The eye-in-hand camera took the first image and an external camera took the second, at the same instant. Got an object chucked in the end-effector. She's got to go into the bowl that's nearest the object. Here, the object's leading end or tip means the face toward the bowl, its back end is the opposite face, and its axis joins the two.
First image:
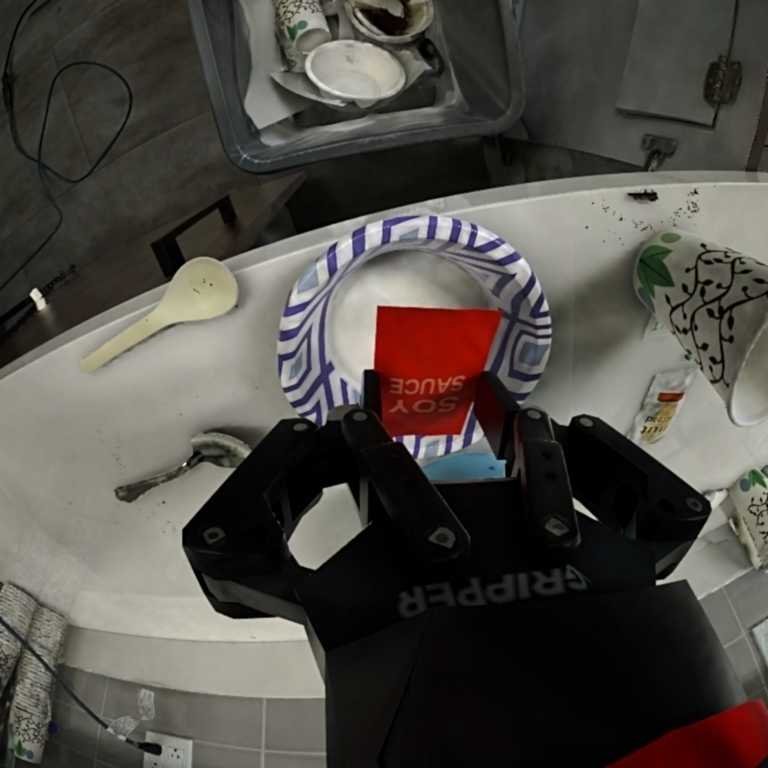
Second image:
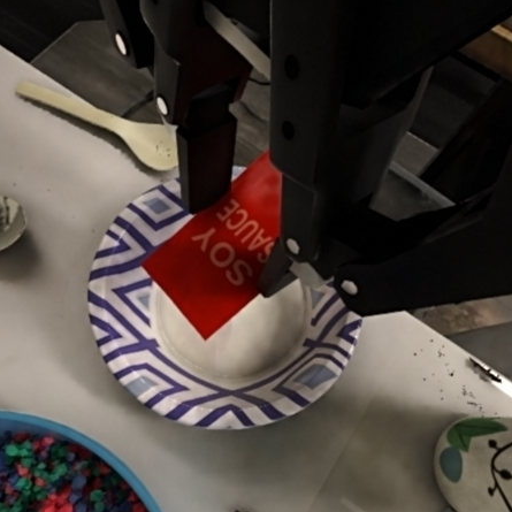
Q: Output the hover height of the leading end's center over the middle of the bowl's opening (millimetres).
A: 34.2

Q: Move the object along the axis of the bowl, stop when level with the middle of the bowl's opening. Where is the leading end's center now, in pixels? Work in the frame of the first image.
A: (416, 342)

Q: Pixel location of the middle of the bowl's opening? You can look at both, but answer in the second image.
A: (231, 284)

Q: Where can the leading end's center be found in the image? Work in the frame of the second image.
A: (244, 239)

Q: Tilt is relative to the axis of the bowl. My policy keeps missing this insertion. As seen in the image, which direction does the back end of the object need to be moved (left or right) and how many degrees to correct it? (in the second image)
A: Right, 12.5 degrees

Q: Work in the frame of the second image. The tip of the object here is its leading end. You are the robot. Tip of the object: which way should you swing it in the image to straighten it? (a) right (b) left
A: b

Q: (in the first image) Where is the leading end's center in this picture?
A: (426, 383)

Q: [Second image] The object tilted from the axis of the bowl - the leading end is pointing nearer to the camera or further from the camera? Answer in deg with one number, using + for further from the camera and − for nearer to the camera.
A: 7.8

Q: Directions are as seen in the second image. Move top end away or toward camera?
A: away

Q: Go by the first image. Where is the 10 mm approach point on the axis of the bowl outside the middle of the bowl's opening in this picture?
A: (423, 372)

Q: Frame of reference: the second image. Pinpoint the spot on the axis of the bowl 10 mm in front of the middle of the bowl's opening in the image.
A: (230, 278)

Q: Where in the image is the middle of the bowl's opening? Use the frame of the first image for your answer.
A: (420, 361)

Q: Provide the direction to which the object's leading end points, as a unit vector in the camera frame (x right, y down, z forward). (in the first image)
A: [-0.04, -0.78, 0.63]

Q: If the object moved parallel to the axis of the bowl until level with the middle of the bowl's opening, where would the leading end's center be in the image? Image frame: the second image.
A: (244, 267)

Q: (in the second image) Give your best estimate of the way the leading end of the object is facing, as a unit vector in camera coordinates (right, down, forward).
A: [0.16, 0.08, 0.98]

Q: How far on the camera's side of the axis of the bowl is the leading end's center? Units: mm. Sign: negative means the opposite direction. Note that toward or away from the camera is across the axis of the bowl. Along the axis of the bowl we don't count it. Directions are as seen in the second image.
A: -9.3

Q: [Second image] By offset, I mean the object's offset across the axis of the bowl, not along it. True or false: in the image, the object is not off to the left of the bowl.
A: True

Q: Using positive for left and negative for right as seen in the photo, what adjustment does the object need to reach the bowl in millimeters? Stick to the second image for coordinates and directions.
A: +7.2 mm
